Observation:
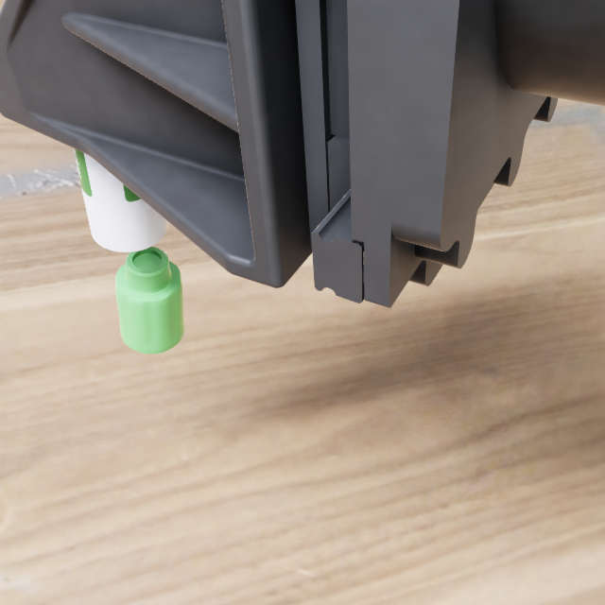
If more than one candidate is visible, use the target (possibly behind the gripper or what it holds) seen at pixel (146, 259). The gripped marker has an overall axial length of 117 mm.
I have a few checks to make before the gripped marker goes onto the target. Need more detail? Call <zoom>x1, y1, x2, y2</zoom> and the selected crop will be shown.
<zoom>70, 190, 220, 340</zoom>
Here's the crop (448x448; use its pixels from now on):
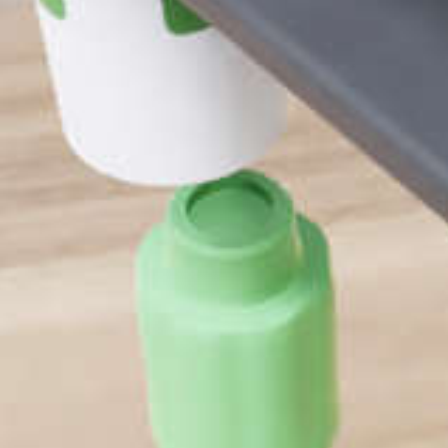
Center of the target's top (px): (229, 207)
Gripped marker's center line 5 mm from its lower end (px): (170, 65)
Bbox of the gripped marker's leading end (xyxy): [64, 47, 291, 190]
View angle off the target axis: 45°
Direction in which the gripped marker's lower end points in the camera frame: [-0.04, 0.70, 0.71]
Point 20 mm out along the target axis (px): (213, 22)
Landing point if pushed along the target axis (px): (192, 240)

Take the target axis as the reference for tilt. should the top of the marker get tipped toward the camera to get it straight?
yes

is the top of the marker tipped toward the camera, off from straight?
no

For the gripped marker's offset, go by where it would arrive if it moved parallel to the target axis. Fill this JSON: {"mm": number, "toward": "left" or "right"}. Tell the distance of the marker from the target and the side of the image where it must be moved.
{"mm": 3, "toward": "right"}

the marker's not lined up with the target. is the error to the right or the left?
to the left

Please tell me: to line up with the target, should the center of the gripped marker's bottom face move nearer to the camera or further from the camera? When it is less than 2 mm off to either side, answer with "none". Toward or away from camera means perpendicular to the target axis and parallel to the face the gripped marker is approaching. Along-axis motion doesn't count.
Further

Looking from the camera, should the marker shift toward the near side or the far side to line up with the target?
Far side

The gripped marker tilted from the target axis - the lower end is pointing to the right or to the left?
Right

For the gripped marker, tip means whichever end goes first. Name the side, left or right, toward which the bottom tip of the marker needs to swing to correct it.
left
